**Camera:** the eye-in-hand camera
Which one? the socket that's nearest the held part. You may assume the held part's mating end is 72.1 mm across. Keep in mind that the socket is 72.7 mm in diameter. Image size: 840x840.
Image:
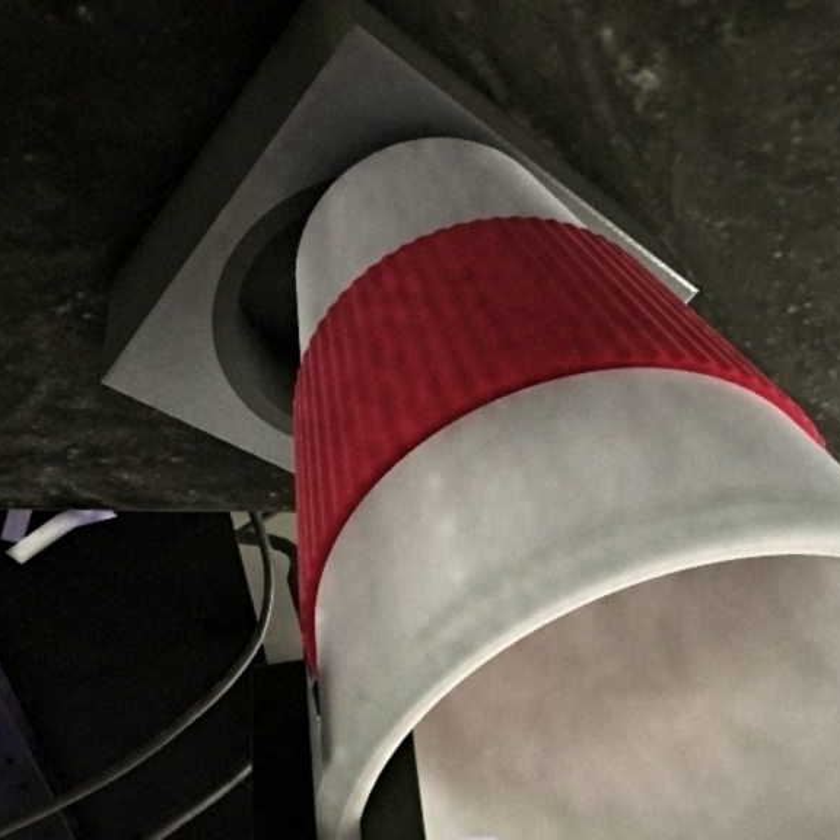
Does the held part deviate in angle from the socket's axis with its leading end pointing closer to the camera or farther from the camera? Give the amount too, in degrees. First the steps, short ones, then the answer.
If it were straight, the held part would be seen about 29° from end-on
It's seen about 27° from end-on
Its rear end leans 29 - 27 = 2° closer to the camera, so its leading end points farther from the camera
Final answer: Farther, 2°

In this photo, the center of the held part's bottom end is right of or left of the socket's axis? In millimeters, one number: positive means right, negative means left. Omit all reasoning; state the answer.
18.8

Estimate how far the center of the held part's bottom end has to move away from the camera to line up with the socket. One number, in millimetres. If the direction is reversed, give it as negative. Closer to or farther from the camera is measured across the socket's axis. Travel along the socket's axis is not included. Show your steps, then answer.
Leading end at (431, 268), socket at (374, 323)
Gap along the axis ≈ 6.8 mm
Pushed straight in, it lands at (425, 256)
Its miss has a component of 44.1 px closer to the camera
Scale that way ≈ 3.34 px/mm
Offset = 44.1 / 3.34 = 13.2 mm
Final answer: 13.2

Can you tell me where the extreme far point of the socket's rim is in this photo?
(415, 423)

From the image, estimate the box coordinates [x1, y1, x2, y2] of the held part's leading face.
[295, 135, 558, 383]

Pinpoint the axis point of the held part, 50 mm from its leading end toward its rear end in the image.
(476, 367)

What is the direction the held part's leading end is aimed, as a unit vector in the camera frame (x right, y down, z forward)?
[-0.22, -0.54, 0.81]

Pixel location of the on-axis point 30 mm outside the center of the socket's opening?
(393, 384)
